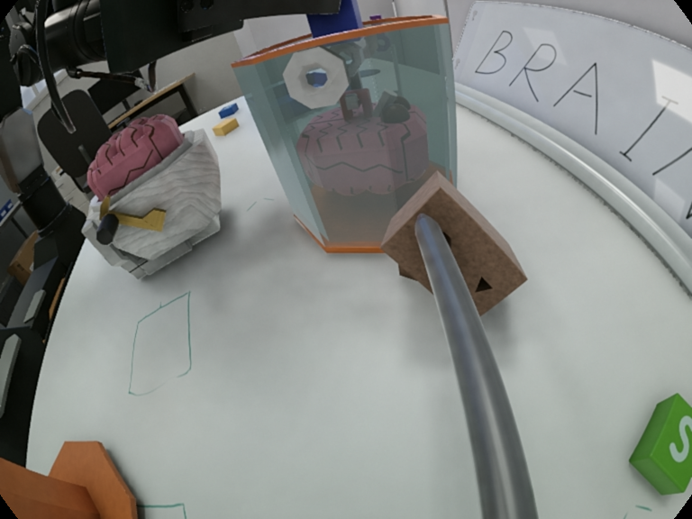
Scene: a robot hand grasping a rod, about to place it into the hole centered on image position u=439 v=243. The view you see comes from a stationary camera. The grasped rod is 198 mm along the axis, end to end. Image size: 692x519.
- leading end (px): (421, 216)
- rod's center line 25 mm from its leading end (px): (442, 270)
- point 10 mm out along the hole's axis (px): (440, 258)
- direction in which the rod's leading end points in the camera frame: [0.04, -0.56, 0.83]
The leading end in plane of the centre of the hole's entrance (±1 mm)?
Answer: yes
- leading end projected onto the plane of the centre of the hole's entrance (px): (421, 215)
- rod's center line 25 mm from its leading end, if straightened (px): (417, 255)
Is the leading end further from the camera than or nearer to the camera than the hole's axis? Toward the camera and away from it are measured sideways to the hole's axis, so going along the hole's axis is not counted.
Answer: nearer
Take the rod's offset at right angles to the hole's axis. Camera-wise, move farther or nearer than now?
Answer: Farther
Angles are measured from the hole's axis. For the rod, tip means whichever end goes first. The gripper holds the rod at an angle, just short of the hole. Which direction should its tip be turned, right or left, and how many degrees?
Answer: Right, 12 degrees
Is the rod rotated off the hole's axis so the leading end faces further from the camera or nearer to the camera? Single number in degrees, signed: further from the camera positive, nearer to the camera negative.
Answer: -8
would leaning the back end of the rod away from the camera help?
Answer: no
